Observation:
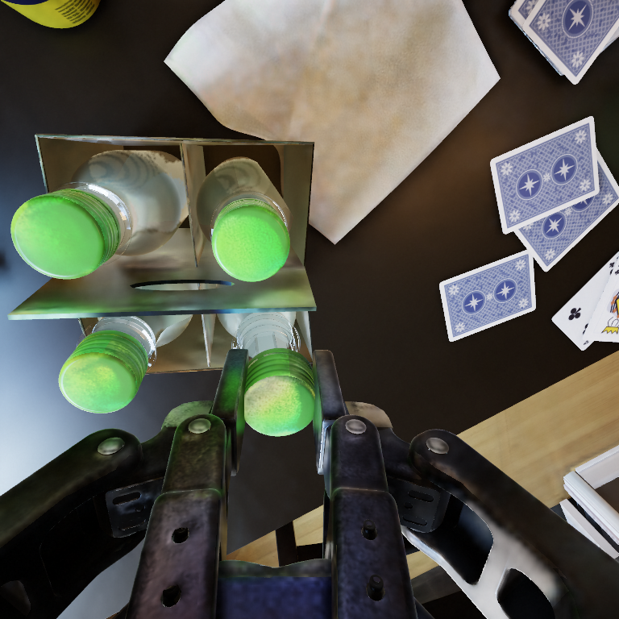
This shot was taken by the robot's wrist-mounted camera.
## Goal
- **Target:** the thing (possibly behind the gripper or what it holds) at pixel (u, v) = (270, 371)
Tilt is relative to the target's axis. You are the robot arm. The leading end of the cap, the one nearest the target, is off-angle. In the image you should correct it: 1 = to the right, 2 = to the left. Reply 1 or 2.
2
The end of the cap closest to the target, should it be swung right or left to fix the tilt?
It should be swung left.
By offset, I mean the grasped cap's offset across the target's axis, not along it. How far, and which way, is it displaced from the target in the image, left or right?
2.7 mm right
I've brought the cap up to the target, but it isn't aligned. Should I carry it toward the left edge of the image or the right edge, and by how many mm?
The left edge, 2.7 mm
